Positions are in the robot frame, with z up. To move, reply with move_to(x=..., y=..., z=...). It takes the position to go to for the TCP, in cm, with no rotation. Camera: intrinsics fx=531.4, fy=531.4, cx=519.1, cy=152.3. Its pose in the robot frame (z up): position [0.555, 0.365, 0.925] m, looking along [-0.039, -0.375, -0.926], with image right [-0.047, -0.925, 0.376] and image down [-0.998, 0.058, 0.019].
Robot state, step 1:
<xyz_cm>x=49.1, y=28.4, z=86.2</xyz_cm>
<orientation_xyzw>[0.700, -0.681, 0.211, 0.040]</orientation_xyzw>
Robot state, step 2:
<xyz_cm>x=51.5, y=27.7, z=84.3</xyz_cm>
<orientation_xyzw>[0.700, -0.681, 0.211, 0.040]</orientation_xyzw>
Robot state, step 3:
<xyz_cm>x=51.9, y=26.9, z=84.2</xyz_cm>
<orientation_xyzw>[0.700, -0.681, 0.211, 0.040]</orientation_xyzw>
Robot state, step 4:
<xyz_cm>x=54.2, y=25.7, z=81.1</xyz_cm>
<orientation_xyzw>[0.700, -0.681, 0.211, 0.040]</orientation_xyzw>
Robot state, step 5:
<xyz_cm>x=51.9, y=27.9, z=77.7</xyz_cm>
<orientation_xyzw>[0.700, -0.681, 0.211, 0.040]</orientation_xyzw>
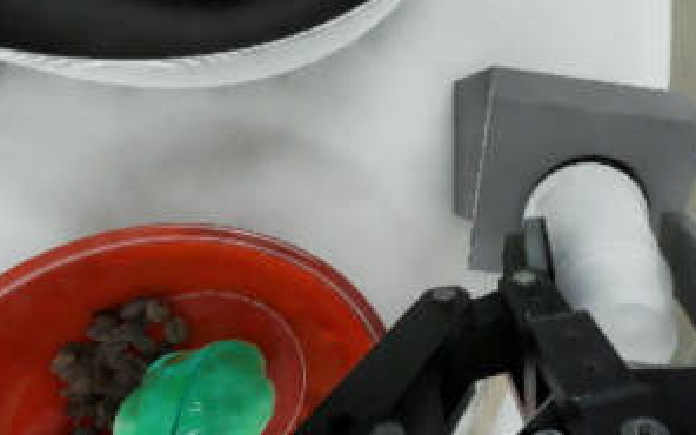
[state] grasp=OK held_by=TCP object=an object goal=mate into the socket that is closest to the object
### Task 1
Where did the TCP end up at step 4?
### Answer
x=54.2, y=25.7, z=81.1

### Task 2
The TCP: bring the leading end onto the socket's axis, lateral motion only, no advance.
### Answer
move_to(x=52.1, y=27.8, z=77.8)

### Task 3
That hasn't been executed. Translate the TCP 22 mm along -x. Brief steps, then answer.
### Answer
Now at x=51.9, y=27.9, z=77.7
Move by x=-2.2, y=0.0, z=0.0
x: 51.9 - 2.2 = 49.7
y: 27.9 + 0.0 = 27.9
z: 77.7 + 0.0 = 77.7
=> move_to(x=49.7, y=27.9, z=77.7)
